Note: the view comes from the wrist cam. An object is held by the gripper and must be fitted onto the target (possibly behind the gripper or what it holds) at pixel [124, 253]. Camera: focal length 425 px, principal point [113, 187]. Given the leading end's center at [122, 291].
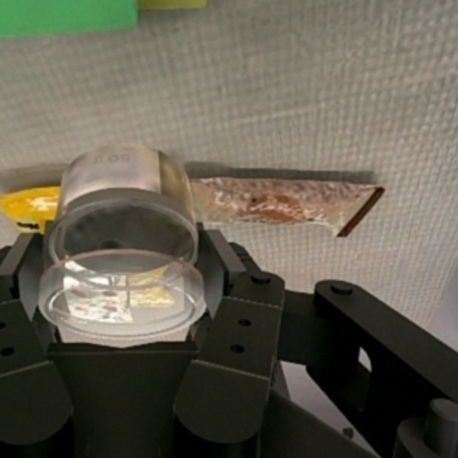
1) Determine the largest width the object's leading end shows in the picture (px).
169
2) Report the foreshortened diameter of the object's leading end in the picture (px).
75
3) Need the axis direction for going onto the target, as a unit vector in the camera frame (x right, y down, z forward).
[0.02, -0.72, 0.70]
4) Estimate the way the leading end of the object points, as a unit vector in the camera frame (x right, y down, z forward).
[0.01, -0.78, 0.63]
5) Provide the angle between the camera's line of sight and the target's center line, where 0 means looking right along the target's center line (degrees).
54.6
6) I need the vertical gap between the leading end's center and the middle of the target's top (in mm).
13
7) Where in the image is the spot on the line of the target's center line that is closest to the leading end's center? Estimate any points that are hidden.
[123, 282]
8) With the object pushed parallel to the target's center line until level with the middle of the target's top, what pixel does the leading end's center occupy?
[122, 262]
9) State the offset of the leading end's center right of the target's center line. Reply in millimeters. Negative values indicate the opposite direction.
-1
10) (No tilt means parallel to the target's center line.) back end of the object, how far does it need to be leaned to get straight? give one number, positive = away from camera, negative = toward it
-5.3°
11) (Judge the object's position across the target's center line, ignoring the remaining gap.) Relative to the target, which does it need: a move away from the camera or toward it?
toward
